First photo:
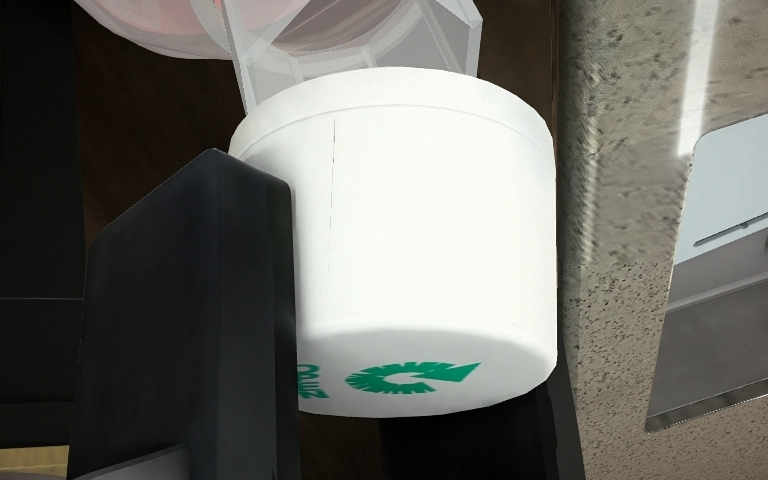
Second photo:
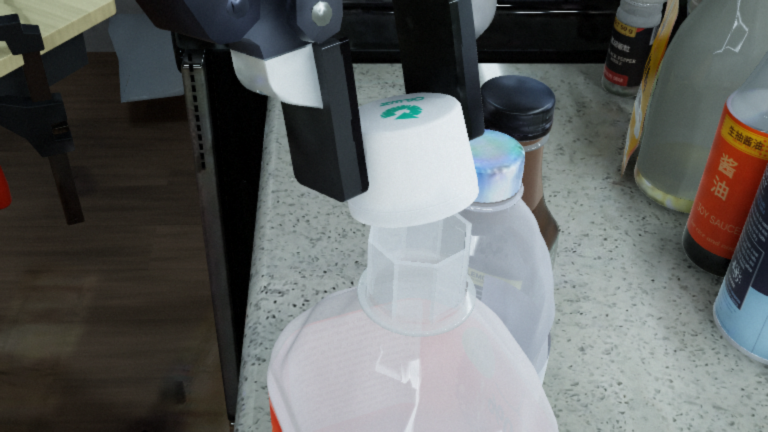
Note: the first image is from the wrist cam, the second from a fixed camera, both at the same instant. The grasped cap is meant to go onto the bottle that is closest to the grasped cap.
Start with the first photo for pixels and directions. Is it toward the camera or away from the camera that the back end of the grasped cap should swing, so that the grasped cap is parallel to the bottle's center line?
Toward
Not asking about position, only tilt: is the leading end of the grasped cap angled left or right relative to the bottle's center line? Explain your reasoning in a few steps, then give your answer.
Leading end at (390,161)
20 mm back along its center line: (394,347)
If it were straight, that would be at (449,317)
The difference has a component of 63.5 px left
At about 10.96 px/mm, that's 63.5 / 10.96 = 5.8 mm
Its back end leans asin(5.8 / 20) = 17° that way, so its leading end points right
Final answer: Right
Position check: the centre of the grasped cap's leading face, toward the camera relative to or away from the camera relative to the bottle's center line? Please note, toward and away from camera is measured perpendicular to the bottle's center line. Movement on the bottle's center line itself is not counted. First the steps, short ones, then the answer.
The first photo: leading end at (390,161), bottle at (365,79)
The second photo: leading end at (413,199), bottle at (420,232)
Let g be the gap along the axis, d the offset away from the first photo's camera, and s the offset to the right in the first photo
s ≈ -0.6 mm
In the first photo it looks 8.7 mm out along the axis: 0.67 g + 0.74 d = 8.7
In the second photo it looks 8.0 mm out along the axis: 0.76 g - 0.14 d - 0.63 s = 8.0
Solving: g = 10.5 mm, d = 2.3 mm
Final answer: Away
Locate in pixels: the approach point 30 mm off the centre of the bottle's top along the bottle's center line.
(449,298)
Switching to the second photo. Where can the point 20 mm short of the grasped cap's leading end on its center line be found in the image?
(399,124)
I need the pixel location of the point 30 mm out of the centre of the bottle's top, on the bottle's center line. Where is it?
(427,135)
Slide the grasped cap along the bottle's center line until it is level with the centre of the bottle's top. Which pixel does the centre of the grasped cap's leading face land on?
(411,231)
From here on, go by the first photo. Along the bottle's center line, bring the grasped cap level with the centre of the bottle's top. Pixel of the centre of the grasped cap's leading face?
(365,95)
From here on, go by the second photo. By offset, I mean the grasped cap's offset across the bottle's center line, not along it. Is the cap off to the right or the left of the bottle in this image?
The left
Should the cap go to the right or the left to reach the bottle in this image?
The right
